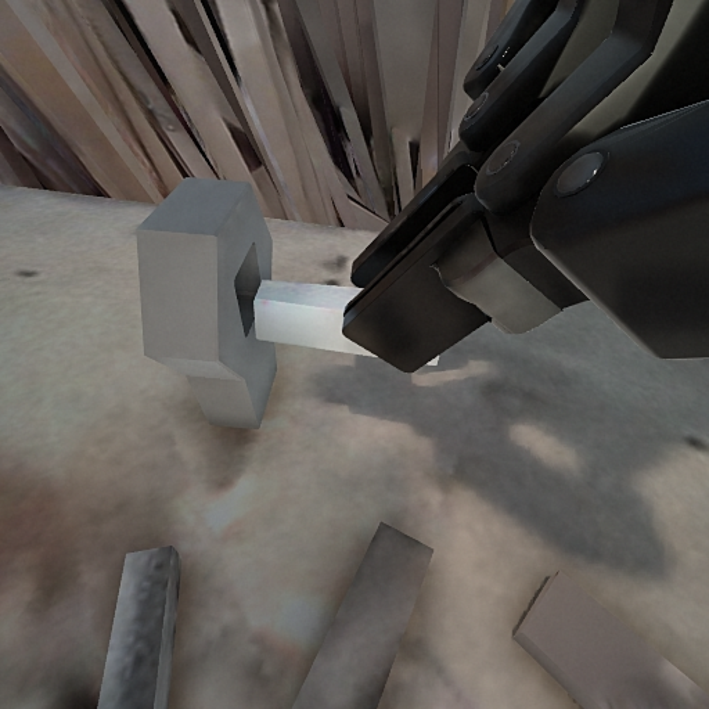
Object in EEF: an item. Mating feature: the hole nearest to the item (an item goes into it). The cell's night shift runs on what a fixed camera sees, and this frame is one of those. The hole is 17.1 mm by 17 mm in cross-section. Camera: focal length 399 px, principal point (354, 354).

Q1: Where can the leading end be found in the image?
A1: (257, 309)
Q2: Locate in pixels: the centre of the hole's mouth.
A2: (250, 289)
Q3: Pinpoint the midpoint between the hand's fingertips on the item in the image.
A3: (379, 318)
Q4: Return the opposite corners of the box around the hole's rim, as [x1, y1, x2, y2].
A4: [233, 239, 263, 340]
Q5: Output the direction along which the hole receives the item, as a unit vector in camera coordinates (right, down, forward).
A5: [-1.00, -0.09, 0.03]
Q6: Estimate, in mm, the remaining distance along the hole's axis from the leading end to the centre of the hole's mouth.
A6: 0.9 mm
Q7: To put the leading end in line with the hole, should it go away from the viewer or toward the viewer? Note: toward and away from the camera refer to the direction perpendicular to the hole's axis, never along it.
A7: toward
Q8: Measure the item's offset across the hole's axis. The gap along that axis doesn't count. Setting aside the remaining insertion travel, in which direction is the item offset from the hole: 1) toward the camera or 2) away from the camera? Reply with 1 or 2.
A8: 2
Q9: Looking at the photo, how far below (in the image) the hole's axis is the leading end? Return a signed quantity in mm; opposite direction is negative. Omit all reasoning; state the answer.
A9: 4.5
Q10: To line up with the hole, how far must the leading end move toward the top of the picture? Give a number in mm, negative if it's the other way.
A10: 4.5
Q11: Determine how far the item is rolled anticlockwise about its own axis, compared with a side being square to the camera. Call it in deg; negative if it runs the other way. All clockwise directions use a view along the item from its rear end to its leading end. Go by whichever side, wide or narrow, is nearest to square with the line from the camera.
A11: 30.0
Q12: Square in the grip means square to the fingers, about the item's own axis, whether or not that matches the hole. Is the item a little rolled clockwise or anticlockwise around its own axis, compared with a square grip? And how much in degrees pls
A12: 10.8° clockwise
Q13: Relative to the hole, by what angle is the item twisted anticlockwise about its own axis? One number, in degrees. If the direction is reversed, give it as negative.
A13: -10.5
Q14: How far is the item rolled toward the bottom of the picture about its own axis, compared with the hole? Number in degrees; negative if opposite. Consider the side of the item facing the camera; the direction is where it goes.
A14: -10.5
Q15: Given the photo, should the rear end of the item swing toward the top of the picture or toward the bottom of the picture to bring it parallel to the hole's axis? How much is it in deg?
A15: 1.3° up
